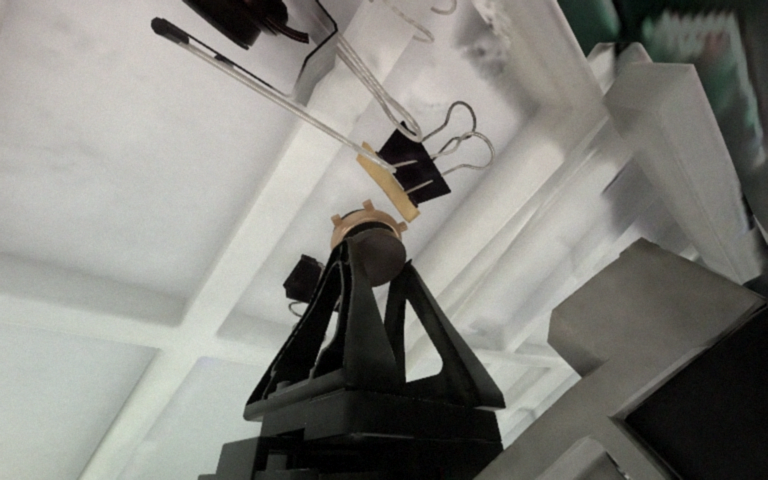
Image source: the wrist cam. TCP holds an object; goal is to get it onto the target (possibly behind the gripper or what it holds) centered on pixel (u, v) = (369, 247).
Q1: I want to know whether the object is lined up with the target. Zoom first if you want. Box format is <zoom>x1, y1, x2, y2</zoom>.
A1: <zoom>280, 180, 430, 330</zoom>
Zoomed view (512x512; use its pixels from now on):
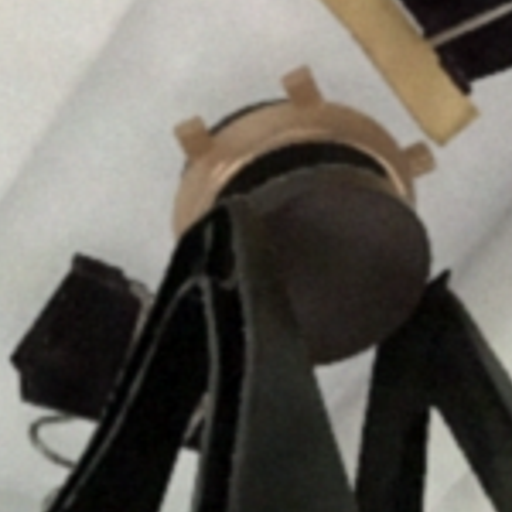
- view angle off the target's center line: 38 deg
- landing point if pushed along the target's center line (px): [298, 222]
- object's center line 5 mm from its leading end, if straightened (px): [323, 275]
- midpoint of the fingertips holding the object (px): [327, 263]
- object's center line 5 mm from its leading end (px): [323, 275]
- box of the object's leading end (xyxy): [207, 164, 415, 339]
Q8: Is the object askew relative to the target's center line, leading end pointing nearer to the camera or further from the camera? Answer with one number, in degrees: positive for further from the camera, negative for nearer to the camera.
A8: -1
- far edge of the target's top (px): [342, 311]
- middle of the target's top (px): [304, 231]
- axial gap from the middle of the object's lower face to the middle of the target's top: 10.0 mm
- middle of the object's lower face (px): [314, 256]
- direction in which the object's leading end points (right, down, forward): [-0.30, -0.54, 0.79]
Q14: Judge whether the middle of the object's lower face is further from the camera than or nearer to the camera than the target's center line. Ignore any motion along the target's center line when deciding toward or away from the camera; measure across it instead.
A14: nearer
